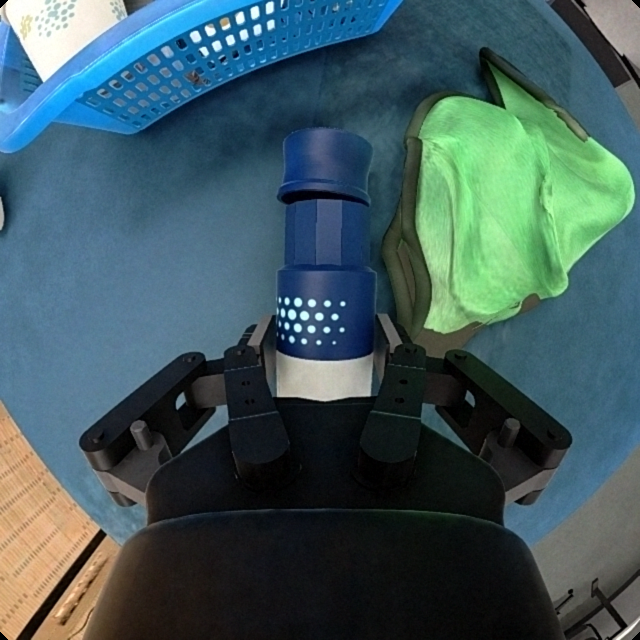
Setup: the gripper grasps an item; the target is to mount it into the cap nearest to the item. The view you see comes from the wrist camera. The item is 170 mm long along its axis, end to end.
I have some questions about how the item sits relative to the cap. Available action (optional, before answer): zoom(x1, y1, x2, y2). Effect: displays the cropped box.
zoom(120, 90, 480, 450)
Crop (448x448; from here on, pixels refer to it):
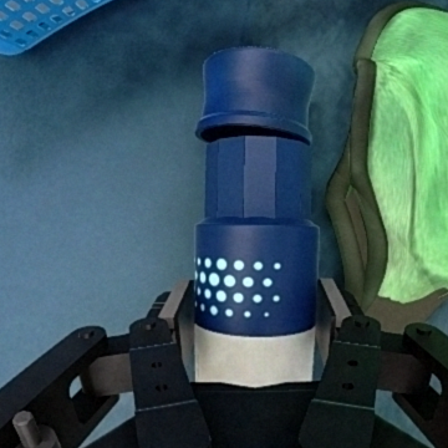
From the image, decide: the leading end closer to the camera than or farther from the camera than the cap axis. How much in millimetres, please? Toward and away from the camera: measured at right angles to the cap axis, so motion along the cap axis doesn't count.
Can't tell exactly from this view: somewhere between 8.0 mm closer and 2.0 mm farther. A closer look or another angle would help.
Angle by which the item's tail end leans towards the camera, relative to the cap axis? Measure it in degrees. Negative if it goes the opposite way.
0
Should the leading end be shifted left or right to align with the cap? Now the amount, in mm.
2.7 mm left
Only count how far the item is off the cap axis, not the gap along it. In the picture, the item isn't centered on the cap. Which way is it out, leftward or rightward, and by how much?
Rightward, 2.7 mm
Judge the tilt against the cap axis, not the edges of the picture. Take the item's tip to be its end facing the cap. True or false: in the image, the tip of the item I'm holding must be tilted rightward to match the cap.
True
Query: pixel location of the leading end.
(258, 147)
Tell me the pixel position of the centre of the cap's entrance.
(252, 140)
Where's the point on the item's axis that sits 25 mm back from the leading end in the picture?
(257, 210)
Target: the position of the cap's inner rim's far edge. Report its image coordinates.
(252, 150)
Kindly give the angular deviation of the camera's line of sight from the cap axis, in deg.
77
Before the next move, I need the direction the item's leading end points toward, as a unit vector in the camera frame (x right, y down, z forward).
[0.02, -0.99, -0.15]
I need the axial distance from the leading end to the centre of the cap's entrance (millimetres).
4.1
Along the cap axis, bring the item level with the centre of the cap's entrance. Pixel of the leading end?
(259, 137)
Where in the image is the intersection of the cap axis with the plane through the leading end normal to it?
(251, 149)
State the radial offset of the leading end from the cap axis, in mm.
5.9
